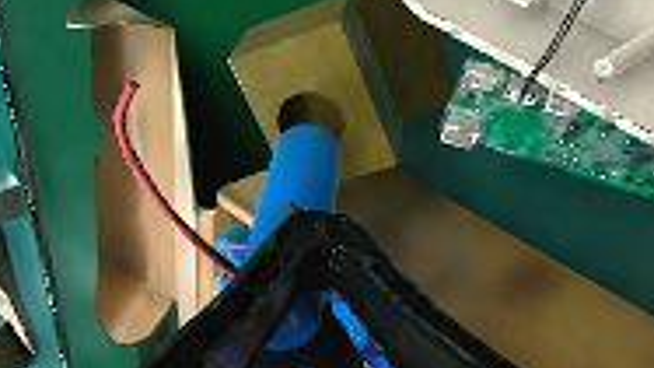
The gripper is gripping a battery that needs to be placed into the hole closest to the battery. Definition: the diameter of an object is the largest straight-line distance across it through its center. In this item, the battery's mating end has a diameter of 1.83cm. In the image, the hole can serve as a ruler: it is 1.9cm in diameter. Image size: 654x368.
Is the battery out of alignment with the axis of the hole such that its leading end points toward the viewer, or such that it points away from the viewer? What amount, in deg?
1° away

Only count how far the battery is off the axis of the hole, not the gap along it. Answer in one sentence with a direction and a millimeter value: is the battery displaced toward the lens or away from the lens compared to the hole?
It is displaced 5.5 mm away from the lens.

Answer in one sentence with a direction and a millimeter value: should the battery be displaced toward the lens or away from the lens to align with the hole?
It should be displaced 5.5 mm toward the lens.

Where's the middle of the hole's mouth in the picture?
(310, 123)

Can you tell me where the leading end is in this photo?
(307, 152)

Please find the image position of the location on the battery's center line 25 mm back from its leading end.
(297, 203)

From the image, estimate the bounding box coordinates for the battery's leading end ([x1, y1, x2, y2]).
[275, 123, 340, 180]

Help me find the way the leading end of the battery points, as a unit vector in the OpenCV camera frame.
[0.12, -0.53, 0.84]

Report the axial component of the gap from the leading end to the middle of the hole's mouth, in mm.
6.5

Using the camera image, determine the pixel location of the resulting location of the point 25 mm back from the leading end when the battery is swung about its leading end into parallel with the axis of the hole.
(292, 203)

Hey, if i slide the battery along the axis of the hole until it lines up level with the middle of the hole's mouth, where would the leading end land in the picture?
(311, 141)
